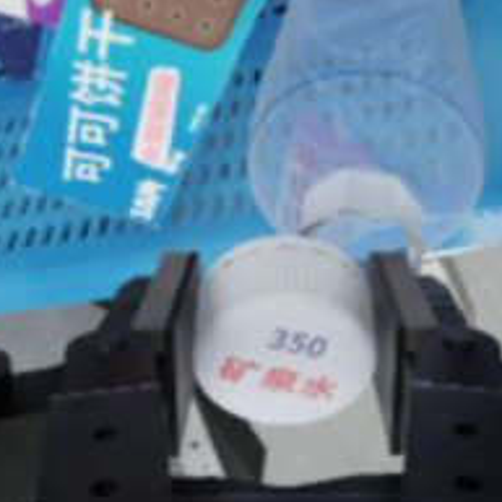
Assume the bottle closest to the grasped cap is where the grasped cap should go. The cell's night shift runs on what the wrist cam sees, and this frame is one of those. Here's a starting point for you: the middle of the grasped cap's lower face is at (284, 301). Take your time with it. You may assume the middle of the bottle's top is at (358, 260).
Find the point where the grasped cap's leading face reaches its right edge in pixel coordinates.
(369, 303)
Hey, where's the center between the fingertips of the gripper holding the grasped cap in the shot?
(284, 310)
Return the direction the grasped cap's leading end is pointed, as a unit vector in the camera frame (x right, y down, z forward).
[-0.04, -0.57, 0.82]
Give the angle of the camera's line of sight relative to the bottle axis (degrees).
42
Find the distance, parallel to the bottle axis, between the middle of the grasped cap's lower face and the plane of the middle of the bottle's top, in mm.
13 mm
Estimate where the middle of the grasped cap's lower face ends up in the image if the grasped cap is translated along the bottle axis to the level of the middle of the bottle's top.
(292, 255)
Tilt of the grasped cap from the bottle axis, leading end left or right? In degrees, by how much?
7° left
